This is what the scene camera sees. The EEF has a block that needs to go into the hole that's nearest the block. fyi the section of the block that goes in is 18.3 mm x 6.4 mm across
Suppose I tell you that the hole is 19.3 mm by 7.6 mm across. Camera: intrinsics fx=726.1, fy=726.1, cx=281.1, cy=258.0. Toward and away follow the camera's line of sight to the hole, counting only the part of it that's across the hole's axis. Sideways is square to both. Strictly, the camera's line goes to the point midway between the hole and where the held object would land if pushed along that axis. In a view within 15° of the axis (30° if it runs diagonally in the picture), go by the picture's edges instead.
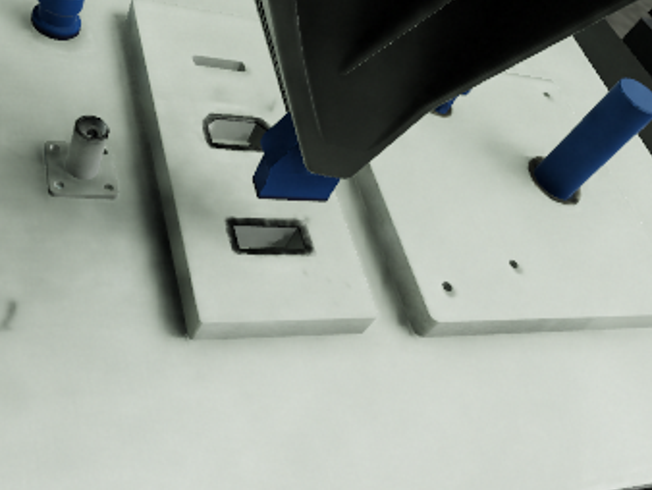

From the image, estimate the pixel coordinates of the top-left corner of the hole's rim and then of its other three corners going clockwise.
[233, 223], [299, 226], [306, 249], [239, 248]
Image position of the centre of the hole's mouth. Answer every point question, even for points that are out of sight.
[270, 236]
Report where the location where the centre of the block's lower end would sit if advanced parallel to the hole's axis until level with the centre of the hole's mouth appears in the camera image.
[261, 236]
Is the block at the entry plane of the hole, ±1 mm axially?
no
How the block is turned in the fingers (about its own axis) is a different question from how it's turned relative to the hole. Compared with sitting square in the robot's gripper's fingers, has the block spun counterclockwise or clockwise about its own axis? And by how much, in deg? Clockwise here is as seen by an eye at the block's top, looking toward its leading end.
2.0° clockwise
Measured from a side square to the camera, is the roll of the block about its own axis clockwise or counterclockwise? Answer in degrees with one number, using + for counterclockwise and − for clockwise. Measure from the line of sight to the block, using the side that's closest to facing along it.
+35.3
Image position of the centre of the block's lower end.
[289, 190]
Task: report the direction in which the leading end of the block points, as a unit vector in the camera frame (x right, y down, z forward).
[-0.34, 0.57, 0.74]
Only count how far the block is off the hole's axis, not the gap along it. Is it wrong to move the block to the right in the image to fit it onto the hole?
No
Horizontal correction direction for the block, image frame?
right
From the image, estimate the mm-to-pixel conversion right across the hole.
3.8
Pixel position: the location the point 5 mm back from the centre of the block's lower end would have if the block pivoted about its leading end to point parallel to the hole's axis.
[297, 176]
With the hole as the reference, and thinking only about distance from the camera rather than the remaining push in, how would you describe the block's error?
Closer to the camera than the target
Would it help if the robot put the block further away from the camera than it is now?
Yes
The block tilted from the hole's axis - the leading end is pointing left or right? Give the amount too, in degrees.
1.7° right
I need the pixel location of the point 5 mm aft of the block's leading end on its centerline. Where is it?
[297, 176]
